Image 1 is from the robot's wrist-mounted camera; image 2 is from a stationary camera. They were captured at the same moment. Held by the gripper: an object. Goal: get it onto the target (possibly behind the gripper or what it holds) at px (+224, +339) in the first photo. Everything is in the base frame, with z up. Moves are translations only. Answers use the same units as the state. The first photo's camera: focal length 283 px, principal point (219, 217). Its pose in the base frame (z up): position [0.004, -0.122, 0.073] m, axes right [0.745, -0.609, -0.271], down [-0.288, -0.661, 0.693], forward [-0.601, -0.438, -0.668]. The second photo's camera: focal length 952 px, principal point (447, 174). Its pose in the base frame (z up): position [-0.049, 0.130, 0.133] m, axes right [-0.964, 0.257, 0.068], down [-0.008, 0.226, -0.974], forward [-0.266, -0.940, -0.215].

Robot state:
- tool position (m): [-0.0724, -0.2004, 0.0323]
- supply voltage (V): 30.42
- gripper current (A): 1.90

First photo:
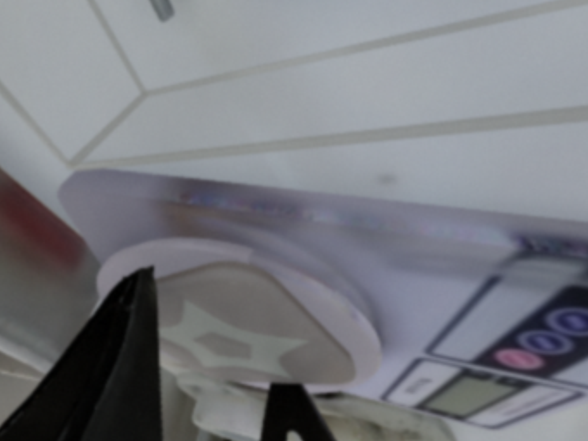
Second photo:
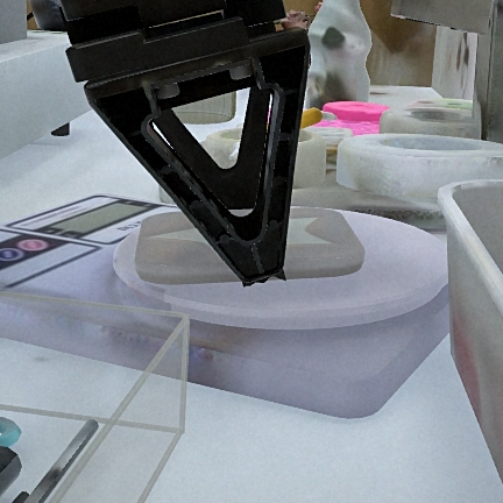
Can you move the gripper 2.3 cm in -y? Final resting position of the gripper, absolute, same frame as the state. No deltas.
[-0.0724, -0.2234, 0.0323]
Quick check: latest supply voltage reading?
30.42 V
